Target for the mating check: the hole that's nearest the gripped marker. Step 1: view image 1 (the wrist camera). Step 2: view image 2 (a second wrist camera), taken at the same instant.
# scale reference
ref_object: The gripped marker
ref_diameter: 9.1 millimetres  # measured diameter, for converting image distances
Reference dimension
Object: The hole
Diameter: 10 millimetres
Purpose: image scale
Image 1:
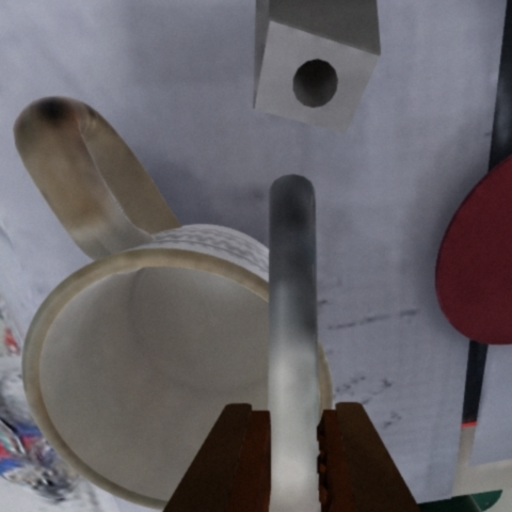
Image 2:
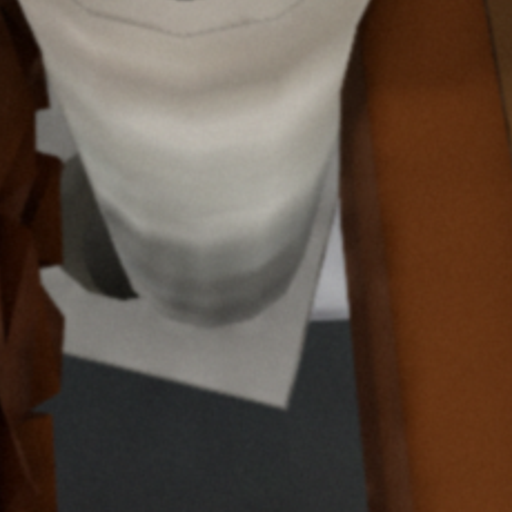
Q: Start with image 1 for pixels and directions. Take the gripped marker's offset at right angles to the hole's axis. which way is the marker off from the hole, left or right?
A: left
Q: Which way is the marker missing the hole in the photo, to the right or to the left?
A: It's missing it to the left.
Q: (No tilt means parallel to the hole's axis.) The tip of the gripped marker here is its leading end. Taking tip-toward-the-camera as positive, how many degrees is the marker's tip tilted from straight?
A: 4 degrees
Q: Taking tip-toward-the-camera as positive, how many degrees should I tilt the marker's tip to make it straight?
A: -4 degrees
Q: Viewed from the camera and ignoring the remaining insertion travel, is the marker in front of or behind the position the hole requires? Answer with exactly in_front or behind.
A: in_front
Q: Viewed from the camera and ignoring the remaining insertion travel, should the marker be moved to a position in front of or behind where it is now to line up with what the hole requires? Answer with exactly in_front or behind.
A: behind
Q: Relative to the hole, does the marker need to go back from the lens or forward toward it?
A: Back from the lens, 2.9 mm.
